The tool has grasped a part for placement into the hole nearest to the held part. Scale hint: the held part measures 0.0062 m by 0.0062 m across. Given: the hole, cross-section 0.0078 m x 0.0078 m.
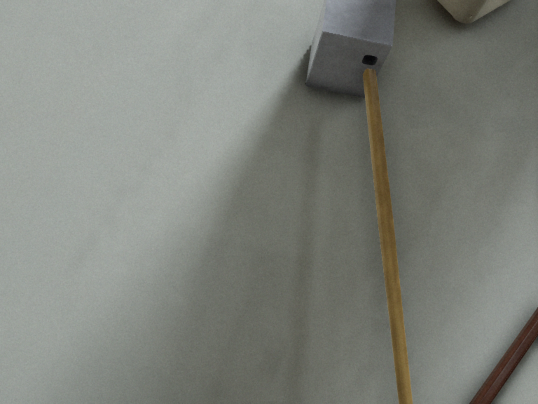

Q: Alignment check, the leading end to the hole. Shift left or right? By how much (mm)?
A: Left, 0.3 mm
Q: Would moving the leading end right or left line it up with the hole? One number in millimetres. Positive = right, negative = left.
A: -0.3
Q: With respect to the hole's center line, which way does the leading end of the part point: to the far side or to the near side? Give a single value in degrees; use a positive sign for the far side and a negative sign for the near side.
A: 4
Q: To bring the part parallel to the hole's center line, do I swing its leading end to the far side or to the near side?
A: Near side
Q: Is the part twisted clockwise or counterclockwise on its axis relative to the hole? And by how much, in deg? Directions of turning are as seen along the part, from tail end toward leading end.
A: Hard to tell from this view: somewhere between 19° clockwise and 13° counterclockwise. I'd look again from closer, or from another side.
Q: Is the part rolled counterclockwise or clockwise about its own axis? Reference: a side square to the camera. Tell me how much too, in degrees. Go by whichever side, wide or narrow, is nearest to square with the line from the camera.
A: Hard to tell from this view: probably between 45° clockwise and 13° clockwise. I'd look again from closer, or from another side.
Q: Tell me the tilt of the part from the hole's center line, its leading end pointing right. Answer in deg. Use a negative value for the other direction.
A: -9
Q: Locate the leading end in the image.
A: [369, 72]
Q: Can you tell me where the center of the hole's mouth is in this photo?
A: [369, 60]
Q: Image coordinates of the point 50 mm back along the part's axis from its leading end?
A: [377, 147]
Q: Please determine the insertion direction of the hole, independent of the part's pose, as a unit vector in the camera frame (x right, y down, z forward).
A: [0.15, -0.91, 0.39]
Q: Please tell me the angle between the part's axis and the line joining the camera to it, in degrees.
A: 48°
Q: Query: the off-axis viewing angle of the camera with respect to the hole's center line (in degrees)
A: 50°
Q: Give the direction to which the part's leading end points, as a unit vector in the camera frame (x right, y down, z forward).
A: [0.01, -0.88, 0.48]
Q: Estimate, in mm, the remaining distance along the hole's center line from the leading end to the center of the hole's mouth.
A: 8.5 mm
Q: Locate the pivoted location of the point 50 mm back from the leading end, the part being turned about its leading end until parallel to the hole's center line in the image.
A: [361, 151]
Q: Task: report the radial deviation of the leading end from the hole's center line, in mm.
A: 0.6 mm
